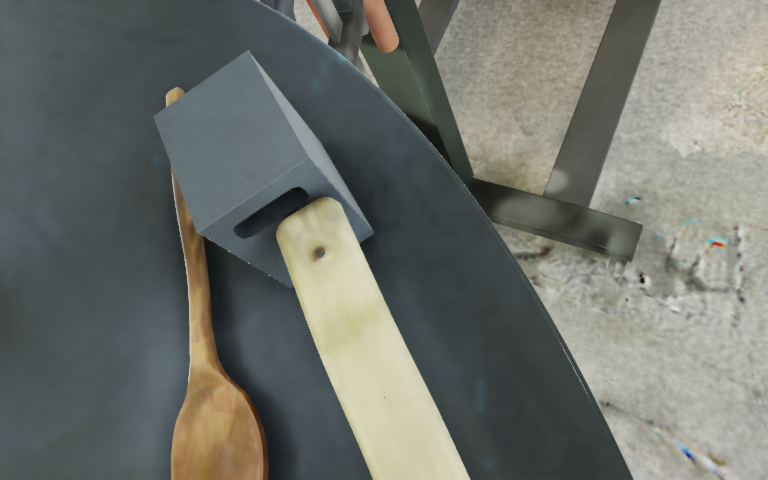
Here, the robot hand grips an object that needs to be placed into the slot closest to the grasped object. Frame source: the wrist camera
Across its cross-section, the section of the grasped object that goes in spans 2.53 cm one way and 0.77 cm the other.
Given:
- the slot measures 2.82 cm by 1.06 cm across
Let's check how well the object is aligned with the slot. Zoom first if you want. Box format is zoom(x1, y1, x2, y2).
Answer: zoom(170, 60, 590, 480)
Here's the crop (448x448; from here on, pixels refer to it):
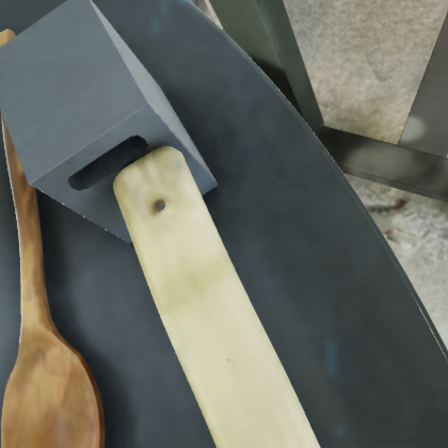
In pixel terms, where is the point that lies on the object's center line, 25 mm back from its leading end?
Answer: x=171, y=223
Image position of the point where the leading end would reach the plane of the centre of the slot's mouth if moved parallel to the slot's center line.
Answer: x=140, y=155
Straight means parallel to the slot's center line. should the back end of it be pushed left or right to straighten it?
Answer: right
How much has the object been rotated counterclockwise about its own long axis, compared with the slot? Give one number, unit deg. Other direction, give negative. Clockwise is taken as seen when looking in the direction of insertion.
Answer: -1
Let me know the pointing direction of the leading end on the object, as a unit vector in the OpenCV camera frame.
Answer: [-0.40, -0.78, 0.47]
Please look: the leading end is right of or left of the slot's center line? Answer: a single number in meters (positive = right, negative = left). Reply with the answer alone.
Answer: 0.0105
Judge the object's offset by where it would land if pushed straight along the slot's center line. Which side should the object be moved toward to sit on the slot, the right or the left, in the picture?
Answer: left
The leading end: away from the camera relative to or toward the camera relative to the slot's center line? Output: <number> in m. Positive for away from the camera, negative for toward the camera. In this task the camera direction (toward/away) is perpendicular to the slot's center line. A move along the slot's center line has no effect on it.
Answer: 0.0035
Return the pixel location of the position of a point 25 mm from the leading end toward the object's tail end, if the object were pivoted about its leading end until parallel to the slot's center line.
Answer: x=175, y=221
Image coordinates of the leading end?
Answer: x=143, y=160
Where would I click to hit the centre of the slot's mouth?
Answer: x=107, y=163
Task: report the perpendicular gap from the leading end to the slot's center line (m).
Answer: 0.0110
